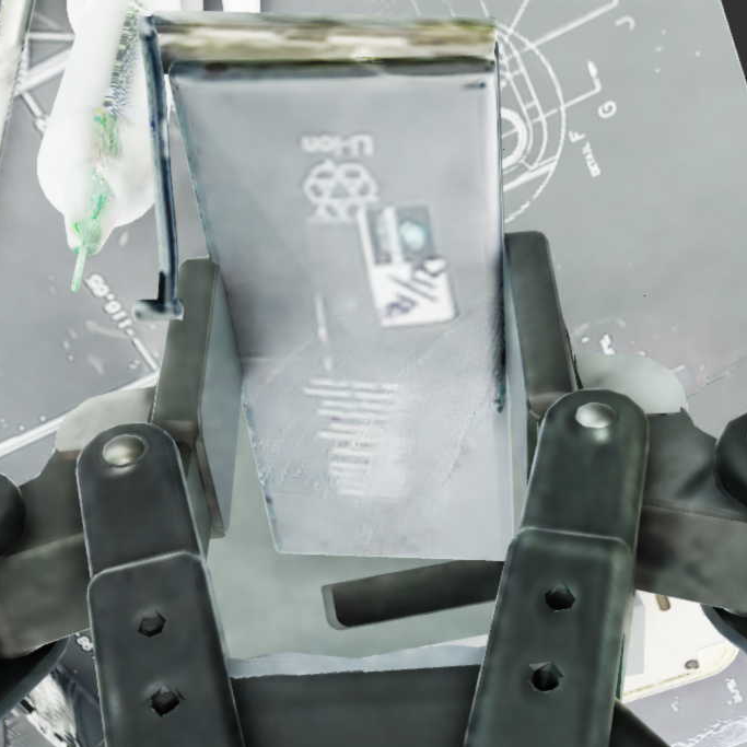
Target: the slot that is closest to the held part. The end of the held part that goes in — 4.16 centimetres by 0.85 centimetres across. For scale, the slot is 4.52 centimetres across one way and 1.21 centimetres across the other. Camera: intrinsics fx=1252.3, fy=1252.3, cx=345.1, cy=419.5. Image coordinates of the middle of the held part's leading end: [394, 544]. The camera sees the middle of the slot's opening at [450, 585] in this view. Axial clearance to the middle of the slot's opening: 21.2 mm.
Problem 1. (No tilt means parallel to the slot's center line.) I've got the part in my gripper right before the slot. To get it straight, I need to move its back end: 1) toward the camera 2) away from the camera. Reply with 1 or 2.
2
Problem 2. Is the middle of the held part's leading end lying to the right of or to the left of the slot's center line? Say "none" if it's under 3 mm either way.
left
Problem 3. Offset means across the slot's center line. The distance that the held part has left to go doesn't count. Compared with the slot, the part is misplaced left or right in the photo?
Left
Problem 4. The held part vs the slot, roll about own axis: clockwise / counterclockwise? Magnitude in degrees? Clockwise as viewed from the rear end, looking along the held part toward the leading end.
15.8° clockwise
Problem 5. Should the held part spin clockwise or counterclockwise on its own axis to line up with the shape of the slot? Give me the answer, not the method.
counterclockwise
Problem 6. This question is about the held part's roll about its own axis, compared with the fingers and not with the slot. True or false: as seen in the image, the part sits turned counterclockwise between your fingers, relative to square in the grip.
False
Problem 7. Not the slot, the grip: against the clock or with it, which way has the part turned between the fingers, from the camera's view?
with
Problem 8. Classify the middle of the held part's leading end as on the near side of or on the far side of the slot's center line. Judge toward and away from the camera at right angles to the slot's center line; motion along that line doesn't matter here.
near side
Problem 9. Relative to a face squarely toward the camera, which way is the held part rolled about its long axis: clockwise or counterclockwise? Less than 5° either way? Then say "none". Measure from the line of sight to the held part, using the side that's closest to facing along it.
clockwise
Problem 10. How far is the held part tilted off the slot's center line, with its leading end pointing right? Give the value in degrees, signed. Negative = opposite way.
-0.5
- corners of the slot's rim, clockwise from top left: [330, 585], [556, 543], [574, 584], [338, 629]
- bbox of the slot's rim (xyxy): [330, 543, 574, 629]
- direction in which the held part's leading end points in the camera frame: [0.10, 0.72, 0.69]
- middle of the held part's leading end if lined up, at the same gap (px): [442, 500]
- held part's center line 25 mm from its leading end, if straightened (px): [379, 430]
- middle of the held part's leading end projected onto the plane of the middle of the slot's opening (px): [405, 630]
